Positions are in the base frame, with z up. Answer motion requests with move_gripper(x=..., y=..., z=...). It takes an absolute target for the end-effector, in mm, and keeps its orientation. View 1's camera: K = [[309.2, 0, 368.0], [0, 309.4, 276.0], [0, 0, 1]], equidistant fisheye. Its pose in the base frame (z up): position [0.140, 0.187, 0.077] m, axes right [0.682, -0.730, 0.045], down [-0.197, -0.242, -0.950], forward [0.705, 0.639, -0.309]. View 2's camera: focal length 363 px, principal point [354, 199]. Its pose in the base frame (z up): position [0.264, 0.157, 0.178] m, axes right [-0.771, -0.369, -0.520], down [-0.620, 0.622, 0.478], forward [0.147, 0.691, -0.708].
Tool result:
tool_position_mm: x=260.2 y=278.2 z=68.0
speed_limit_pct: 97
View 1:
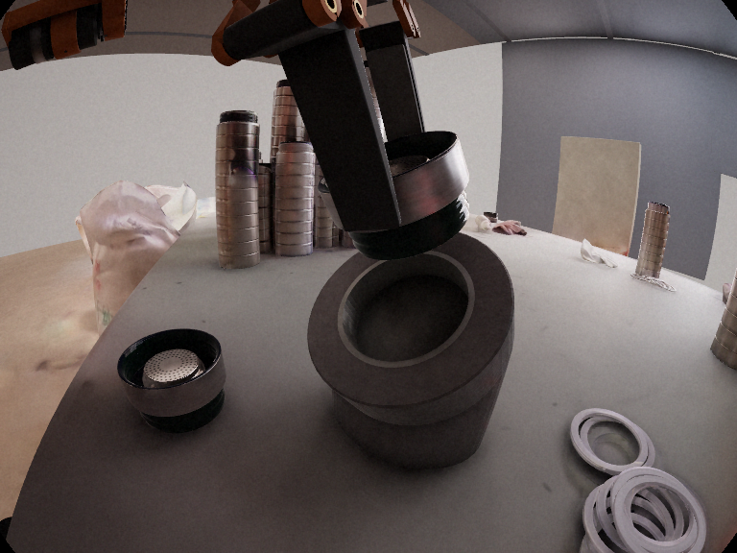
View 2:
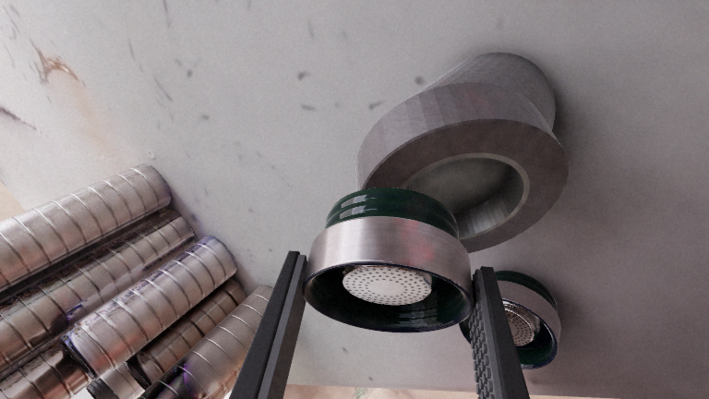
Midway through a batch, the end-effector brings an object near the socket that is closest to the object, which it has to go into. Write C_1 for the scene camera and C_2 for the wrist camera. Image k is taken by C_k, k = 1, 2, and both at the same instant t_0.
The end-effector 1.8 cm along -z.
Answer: move_gripper(x=260.2, y=278.2, z=50.0)

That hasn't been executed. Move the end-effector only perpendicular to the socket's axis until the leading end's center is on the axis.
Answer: move_gripper(x=232.5, y=266.6, z=47.3)
